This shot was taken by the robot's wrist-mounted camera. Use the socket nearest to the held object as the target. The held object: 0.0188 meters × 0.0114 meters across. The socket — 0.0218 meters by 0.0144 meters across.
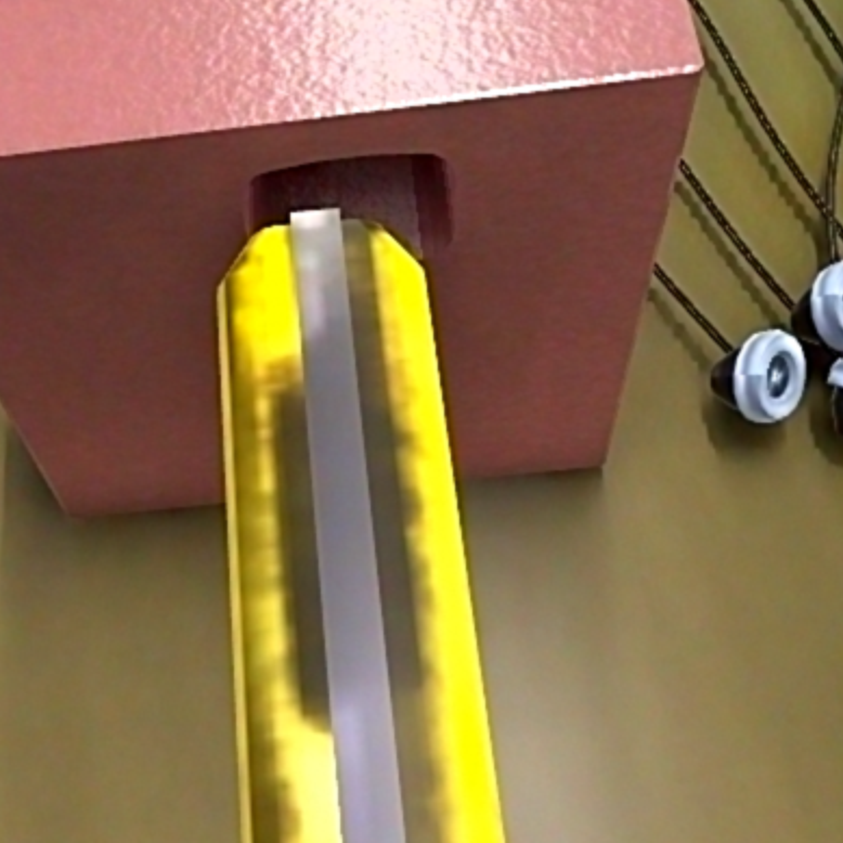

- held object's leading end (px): (317, 259)
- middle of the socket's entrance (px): (349, 215)
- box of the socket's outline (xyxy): [241, 153, 455, 273]
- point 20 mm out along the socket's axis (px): (363, 371)
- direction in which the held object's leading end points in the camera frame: [-0.07, -0.92, 0.39]
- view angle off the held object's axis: 46°
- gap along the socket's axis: 11.3 mm
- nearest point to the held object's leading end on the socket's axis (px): (357, 300)
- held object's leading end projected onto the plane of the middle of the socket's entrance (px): (312, 171)
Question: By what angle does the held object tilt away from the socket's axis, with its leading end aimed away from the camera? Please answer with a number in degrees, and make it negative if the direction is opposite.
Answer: -1
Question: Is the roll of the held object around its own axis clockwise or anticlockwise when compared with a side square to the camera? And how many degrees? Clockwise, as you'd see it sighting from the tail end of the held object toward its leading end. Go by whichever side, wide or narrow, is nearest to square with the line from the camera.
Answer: clockwise, 1°
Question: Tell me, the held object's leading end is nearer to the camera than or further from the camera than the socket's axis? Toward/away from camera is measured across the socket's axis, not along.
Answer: nearer
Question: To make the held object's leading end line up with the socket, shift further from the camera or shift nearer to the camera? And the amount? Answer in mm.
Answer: further, 5.9 mm
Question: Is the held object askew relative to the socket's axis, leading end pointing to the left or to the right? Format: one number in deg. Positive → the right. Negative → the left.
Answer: -1
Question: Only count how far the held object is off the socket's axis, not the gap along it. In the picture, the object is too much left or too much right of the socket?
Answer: Too much left
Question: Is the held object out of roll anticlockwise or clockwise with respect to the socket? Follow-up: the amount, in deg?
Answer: clockwise, 3°
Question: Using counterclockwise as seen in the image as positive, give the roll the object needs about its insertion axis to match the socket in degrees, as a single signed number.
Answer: 3
